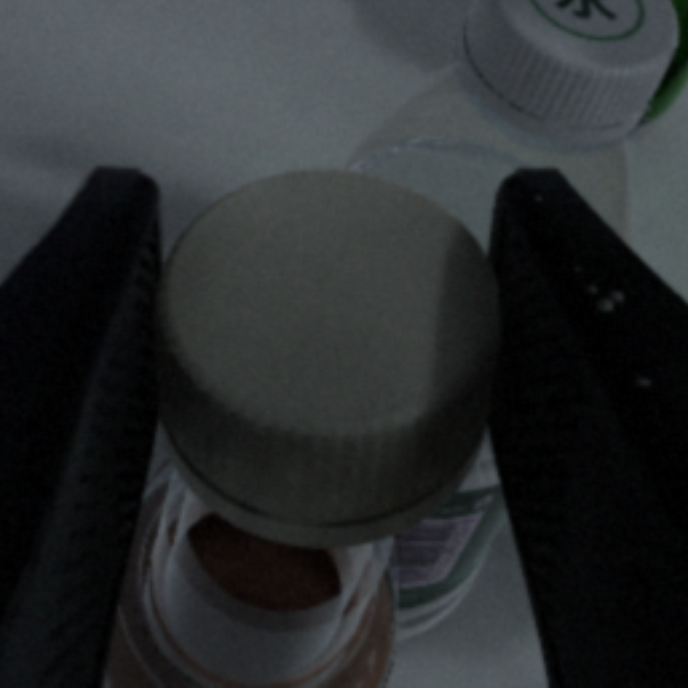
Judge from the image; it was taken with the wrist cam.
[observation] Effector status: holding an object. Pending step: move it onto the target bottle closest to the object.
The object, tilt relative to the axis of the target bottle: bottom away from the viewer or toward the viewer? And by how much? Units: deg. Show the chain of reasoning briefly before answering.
Bottom at (324, 393)
10 mm back along its center line: (327, 326)
If it were straight, that would be at (344, 335)
The difference has a component of 3.7 px away from the viewer
At about 9.19 px/mm, that's 3.7 / 9.19 = 0.4 mm
Its tail end leans asin(0.4 / 10) = 2° that way, so its bottom points toward the viewer
Final answer: toward, 2°

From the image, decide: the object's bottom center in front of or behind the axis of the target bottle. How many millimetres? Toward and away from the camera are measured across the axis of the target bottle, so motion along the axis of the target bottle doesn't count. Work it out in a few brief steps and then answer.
Bottom at (324, 393), target bottle at (281, 511)
Gap along the axis ≈ 23.9 mm
Pushed straight on, it lands at (282, 509)
Its miss has a component of 2.3 px away from the viewer
Scale that way ≈ 8.76 px/mm
Offset = 2.3 / 8.76 = 0.3 mm
Final answer: behind, 0.3 mm

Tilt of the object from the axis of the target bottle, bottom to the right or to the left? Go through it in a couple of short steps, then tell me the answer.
Bottom at (324, 393)
10 mm back along its center line: (327, 326)
If it were straight, that would be at (344, 335)
The difference has a component of 19.2 px to the left
At about 10.91 px/mm, that's 19.2 / 10.91 = 1.8 mm
Its tail end leans asin(1.8 / 10) = 10° that way, so its bottom points to the right
Final answer: right
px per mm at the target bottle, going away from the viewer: 8.8
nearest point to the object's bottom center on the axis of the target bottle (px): (322, 395)
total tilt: 10°
